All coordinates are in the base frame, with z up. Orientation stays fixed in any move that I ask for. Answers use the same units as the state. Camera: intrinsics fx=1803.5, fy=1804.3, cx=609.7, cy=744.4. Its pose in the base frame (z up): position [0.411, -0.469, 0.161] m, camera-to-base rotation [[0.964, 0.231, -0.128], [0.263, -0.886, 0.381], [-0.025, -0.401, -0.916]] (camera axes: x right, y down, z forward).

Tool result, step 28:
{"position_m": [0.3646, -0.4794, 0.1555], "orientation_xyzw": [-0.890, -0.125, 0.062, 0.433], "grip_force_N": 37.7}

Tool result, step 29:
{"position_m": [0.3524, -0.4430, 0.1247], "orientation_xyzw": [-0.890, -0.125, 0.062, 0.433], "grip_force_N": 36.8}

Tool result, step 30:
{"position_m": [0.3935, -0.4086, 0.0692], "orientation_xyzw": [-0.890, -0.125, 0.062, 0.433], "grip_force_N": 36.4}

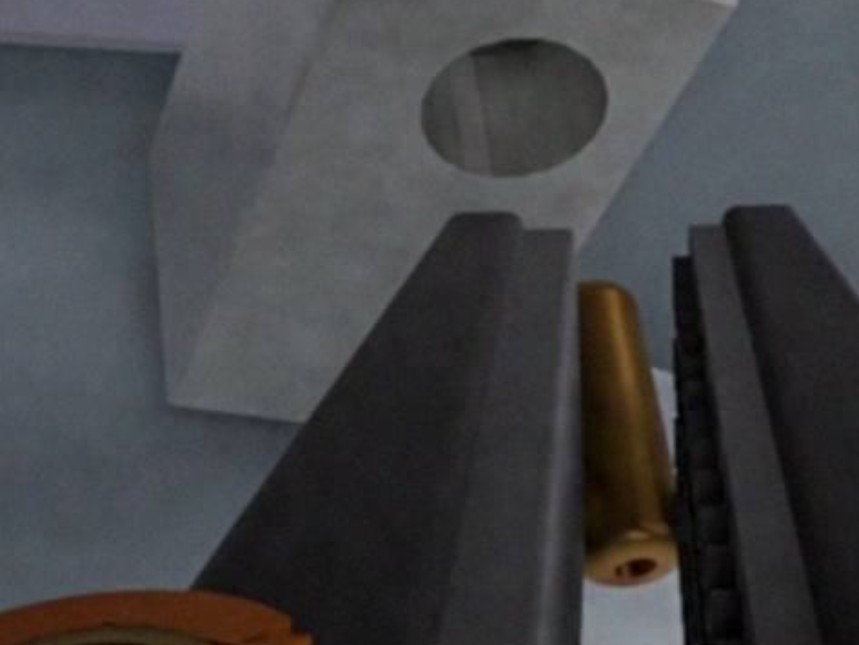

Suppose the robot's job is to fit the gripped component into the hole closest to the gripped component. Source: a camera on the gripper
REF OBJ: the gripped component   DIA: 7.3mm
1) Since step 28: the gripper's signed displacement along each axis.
[0.0289, 0.0708, -0.0863]
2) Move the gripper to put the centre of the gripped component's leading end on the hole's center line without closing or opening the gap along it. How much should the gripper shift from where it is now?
[-0.0021, -0.0009, 0.0019]
